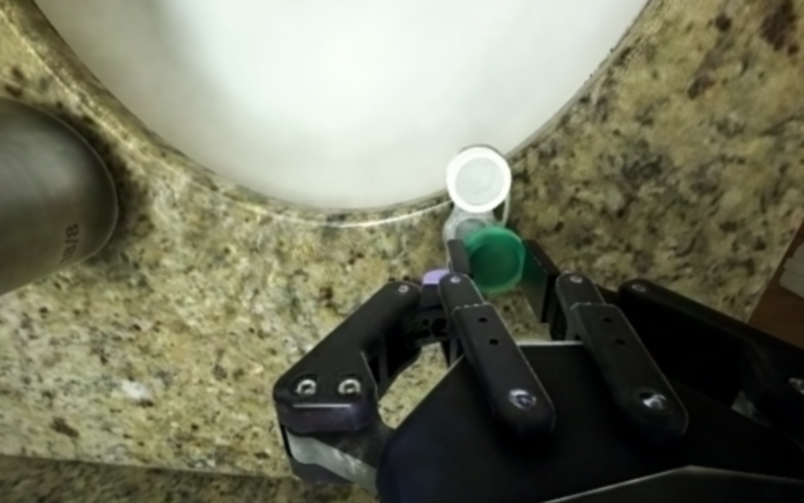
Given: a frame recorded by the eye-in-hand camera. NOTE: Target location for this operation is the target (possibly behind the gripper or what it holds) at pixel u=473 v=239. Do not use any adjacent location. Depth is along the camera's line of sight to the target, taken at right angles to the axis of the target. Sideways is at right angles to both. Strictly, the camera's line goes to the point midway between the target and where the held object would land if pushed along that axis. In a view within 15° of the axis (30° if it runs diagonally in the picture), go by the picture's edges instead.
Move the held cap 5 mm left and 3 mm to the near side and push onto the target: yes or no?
No. Tilt the held cap's rear end 5° to the near side, pivoting on its leading end. Then make that move, and push it straight on.
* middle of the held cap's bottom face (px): (490, 255)
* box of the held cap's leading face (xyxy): [457, 225, 523, 282]
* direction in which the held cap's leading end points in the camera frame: [0.02, -0.48, 0.88]
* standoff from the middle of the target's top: 19 mm
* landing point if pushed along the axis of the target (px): (483, 240)
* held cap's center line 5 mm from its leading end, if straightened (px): (492, 259)
